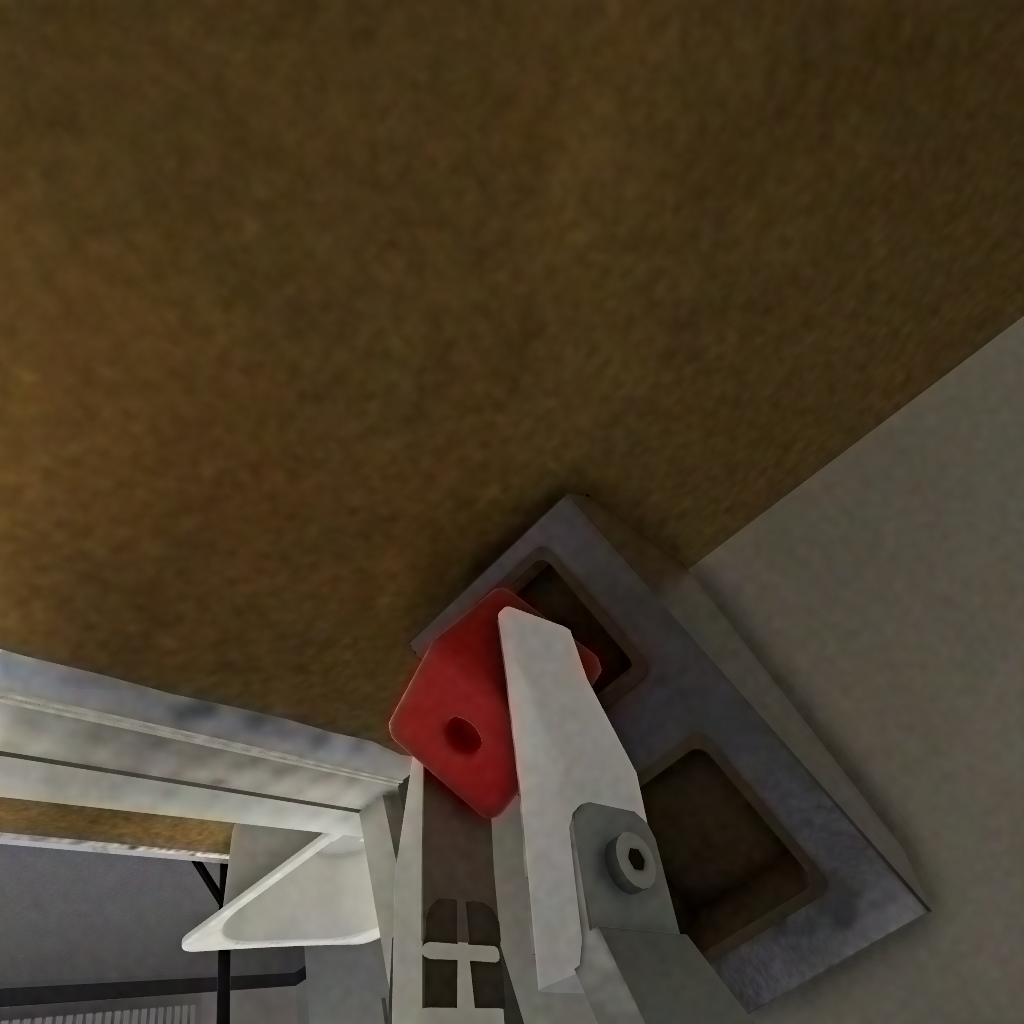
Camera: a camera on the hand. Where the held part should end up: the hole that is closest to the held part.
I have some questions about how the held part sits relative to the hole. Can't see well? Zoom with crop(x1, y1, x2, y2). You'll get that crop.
crop(370, 550, 670, 850)
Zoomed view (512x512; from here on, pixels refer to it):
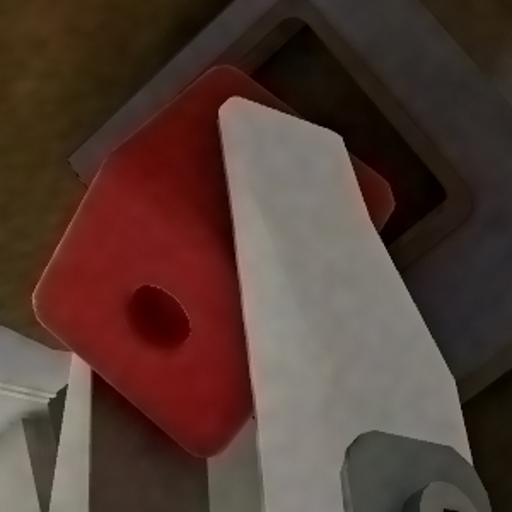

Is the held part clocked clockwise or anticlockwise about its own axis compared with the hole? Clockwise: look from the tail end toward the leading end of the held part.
anticlockwise

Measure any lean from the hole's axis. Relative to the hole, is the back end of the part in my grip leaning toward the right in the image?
No

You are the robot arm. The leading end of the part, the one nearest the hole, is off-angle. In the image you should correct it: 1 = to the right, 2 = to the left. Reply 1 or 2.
2

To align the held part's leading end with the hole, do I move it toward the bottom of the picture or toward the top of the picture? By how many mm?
0 mm

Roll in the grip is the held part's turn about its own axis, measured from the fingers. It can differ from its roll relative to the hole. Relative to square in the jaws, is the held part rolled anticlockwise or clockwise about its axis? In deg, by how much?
anticlockwise, 10.7°

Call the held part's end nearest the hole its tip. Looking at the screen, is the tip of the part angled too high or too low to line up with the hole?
Too high

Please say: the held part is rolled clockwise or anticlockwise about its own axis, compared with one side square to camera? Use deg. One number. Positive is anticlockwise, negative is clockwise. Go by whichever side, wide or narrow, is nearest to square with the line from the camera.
5.3

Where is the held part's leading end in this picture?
(265, 191)

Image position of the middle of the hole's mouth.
(286, 176)

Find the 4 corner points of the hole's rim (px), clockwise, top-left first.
(135, 155), (294, 8), (456, 201), (277, 345)

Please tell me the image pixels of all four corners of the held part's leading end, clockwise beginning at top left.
(226, 53), (405, 187), (302, 323), (144, 195)

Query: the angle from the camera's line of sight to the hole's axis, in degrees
22.8°

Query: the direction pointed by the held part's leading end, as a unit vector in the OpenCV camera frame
[0.44, -0.27, 0.86]

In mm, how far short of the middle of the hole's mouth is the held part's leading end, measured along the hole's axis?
10 mm

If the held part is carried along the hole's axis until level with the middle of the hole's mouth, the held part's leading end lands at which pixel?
(287, 177)
